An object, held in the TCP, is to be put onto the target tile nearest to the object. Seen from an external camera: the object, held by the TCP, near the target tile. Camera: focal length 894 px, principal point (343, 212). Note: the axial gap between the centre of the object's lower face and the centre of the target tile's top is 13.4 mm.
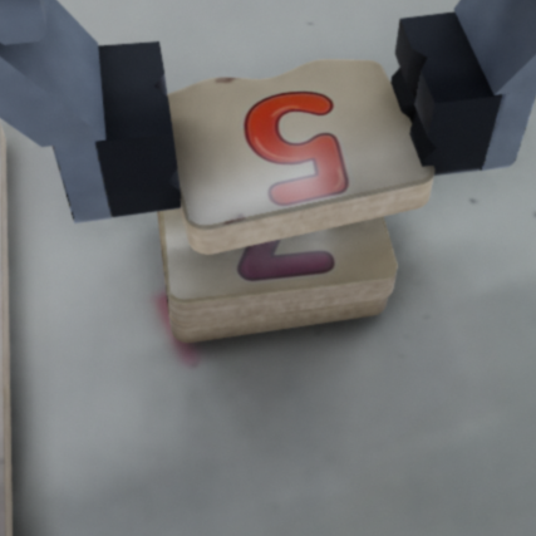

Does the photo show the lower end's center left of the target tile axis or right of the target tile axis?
right
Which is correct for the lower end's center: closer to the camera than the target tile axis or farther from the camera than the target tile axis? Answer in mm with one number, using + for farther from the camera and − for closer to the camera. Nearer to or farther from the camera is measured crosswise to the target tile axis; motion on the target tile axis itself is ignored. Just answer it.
0.5
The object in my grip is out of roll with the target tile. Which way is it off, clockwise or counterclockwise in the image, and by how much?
Counterclockwise, by 7°.
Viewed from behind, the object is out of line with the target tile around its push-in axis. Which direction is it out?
Counterclockwise
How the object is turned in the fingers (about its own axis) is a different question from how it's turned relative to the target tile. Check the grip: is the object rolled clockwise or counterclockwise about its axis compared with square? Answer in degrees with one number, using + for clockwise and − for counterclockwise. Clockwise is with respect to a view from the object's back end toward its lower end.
-6
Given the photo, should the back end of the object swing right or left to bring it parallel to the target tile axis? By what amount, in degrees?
0°
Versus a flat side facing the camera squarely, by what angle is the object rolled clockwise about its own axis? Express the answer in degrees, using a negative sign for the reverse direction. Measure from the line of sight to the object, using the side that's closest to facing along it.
-17
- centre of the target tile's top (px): (273, 218)
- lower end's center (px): (290, 159)
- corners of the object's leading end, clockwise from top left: (153, 116), (371, 76), (435, 205), (193, 259)
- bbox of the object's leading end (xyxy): [153, 76, 435, 259]
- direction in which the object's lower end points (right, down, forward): [-0.06, 0.63, 0.78]
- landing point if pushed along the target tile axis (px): (288, 216)
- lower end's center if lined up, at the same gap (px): (274, 161)
